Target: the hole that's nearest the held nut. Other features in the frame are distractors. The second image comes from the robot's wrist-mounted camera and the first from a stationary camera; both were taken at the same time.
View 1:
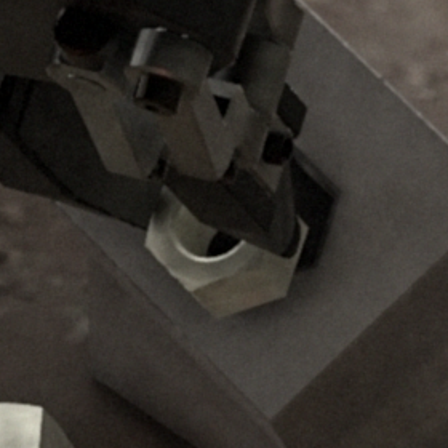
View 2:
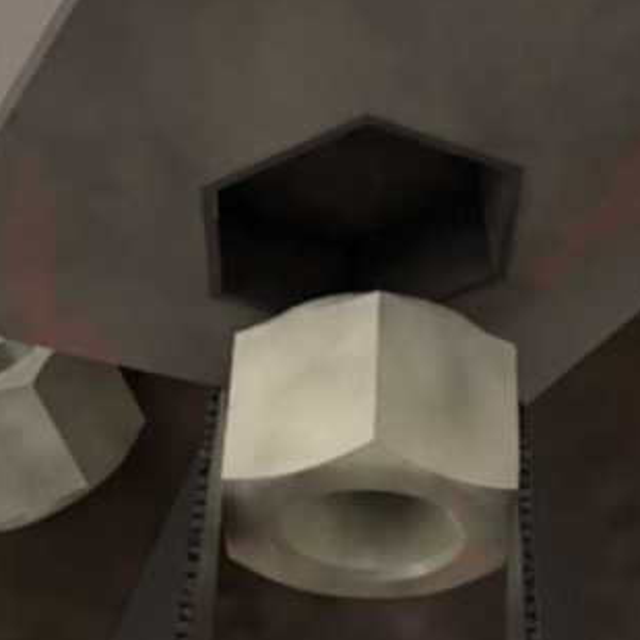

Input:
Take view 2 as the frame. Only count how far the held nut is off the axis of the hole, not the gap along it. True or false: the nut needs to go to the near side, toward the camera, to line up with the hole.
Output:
True
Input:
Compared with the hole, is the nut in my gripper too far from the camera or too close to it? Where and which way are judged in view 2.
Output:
It's too far from the camera.
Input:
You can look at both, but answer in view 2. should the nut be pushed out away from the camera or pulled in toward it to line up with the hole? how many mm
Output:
pulled in toward the camera, 8.7 mm
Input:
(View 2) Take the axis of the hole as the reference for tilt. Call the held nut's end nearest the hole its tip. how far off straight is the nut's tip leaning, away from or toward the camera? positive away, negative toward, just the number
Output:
+2°
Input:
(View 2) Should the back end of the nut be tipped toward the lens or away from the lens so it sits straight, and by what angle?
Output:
Away from the lens, 2°
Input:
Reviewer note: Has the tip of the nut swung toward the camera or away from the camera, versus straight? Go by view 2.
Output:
The tip has swung 2° away from the camera.
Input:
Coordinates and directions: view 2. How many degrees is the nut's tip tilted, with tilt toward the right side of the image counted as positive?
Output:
8°
